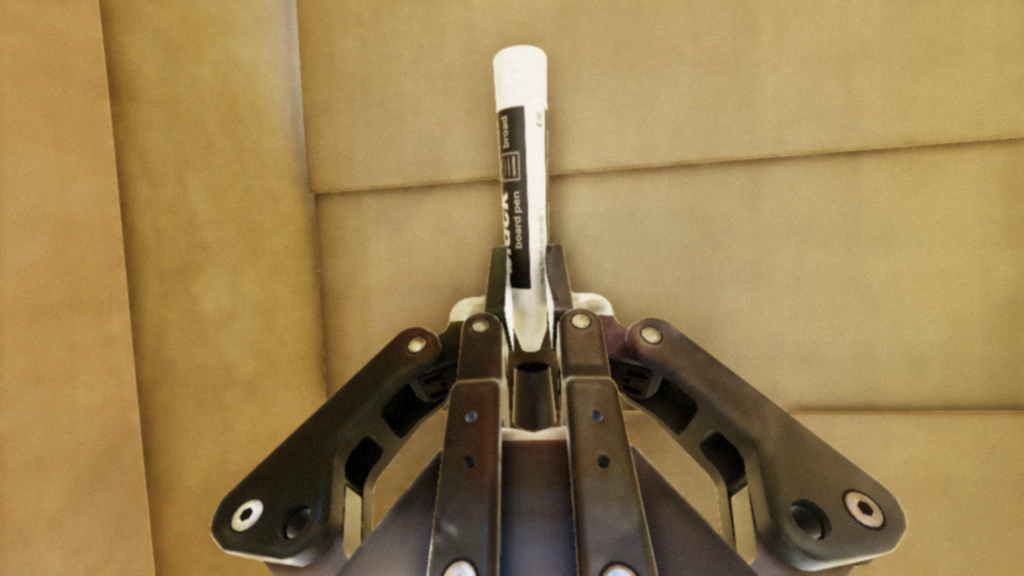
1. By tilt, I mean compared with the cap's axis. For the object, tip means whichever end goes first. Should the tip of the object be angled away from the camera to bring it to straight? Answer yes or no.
no
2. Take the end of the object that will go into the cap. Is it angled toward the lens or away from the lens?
Away from the lens
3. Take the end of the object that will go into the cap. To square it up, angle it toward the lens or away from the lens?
Toward the lens
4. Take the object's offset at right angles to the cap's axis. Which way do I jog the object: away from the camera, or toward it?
toward
